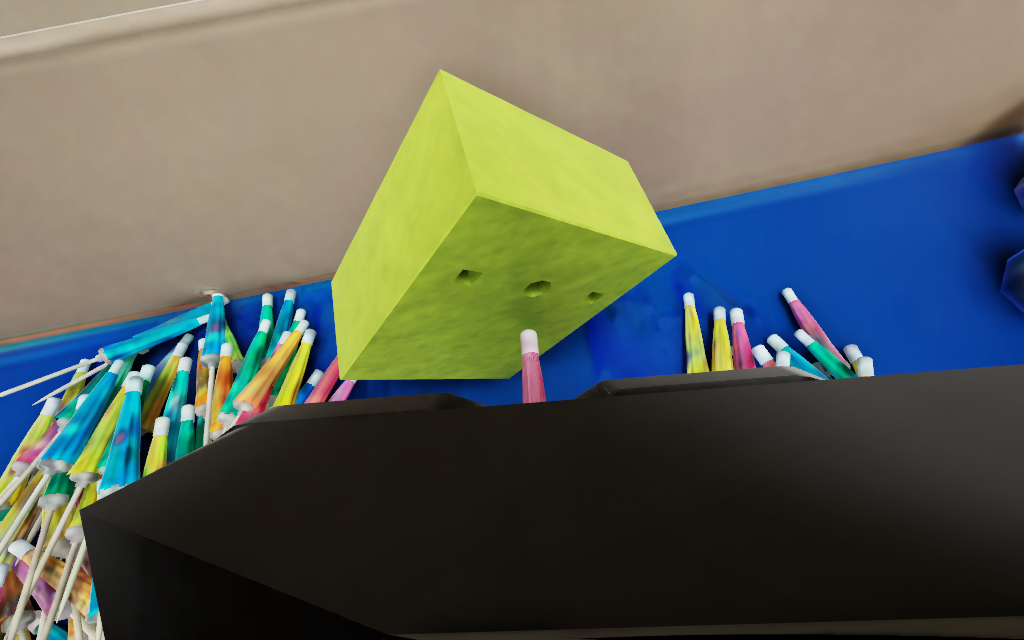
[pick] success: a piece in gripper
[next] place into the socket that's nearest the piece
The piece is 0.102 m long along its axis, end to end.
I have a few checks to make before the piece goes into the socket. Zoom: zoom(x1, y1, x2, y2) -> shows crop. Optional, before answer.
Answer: zoom(400, 230, 610, 440)
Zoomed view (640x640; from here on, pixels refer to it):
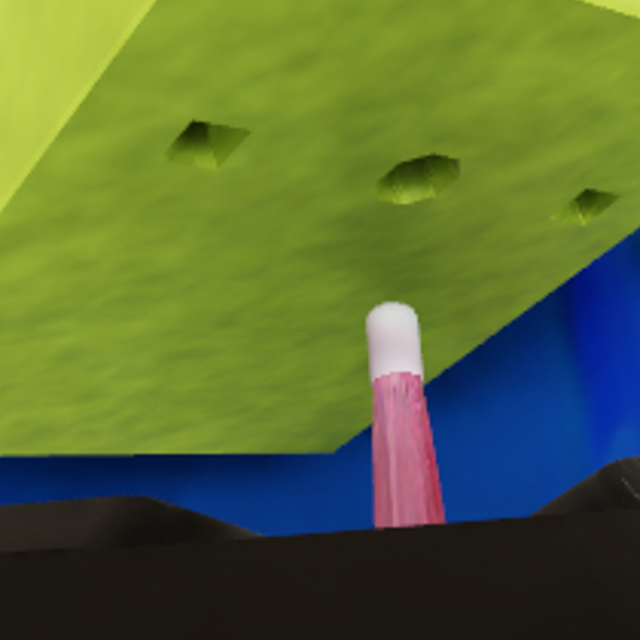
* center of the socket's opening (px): (417,179)
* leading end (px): (390,309)
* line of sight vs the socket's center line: 61°
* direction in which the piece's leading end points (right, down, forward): [-0.06, -0.85, 0.52]

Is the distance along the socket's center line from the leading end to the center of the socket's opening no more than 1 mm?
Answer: no
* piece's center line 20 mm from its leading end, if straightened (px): (449,497)
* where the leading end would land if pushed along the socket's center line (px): (350,179)

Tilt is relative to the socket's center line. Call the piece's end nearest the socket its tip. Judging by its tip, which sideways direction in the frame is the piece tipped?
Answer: Right

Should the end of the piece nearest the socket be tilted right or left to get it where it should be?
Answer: left

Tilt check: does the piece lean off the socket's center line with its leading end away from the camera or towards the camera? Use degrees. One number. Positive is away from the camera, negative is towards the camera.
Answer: 7

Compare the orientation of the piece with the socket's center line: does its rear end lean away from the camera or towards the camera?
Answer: towards

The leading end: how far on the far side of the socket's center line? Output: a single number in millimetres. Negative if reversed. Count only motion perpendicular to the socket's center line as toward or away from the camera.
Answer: -5

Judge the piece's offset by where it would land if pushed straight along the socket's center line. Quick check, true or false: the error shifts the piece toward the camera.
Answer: True
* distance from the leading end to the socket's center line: 8 mm
